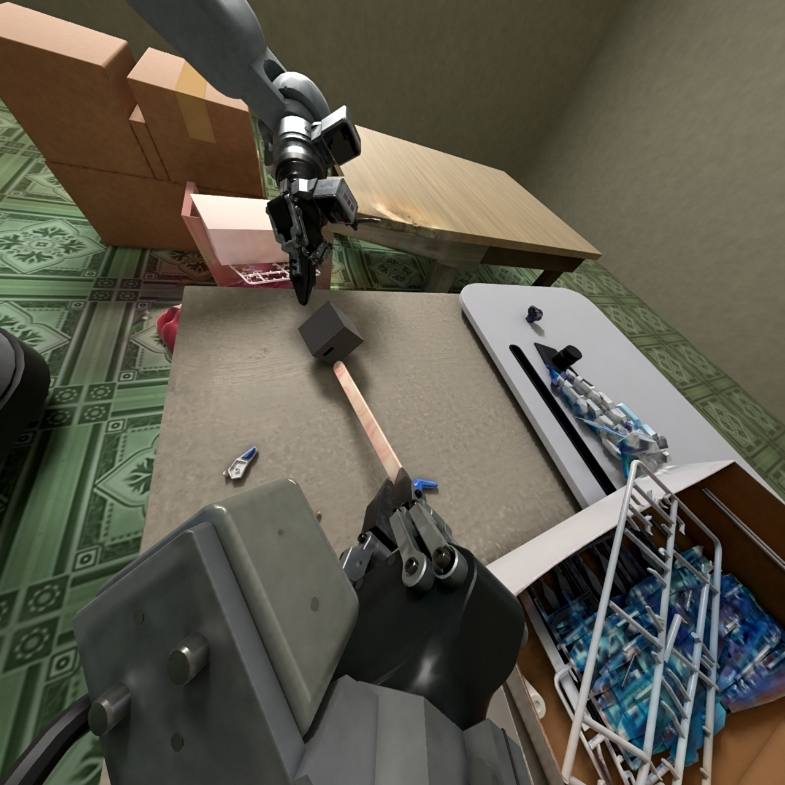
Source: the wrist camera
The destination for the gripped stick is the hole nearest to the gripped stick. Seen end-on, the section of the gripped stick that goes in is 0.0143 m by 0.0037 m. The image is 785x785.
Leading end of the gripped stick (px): [336, 363]
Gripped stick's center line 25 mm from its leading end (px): [343, 376]
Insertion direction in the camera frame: [-0.51, -0.79, 0.33]
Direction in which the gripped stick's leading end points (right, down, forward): [-0.47, -0.68, 0.57]
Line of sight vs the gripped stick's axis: 42 deg
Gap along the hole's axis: 16.9 mm
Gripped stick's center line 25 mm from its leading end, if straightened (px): [345, 379]
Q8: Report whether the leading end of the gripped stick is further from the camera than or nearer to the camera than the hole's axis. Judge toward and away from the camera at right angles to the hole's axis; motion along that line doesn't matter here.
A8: Further
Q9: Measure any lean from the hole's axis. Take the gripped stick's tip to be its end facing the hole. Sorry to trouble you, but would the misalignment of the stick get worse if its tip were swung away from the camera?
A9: Yes
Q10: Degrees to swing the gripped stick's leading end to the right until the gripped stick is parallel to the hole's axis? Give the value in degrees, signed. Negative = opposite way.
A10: -1
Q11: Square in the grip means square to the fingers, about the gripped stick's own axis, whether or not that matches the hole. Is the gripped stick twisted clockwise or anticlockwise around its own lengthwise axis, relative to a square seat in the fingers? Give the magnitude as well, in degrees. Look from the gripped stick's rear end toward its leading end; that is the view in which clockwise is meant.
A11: Can't tell exactly from this view: somewhere between 0 deg and 34 deg anticlockwise. A closer look or another angle would help.
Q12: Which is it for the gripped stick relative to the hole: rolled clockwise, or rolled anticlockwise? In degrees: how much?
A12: Unclear from this view: probably between 8 deg clockwise and 25 deg anticlockwise. I'd look again from closer, or from another side.
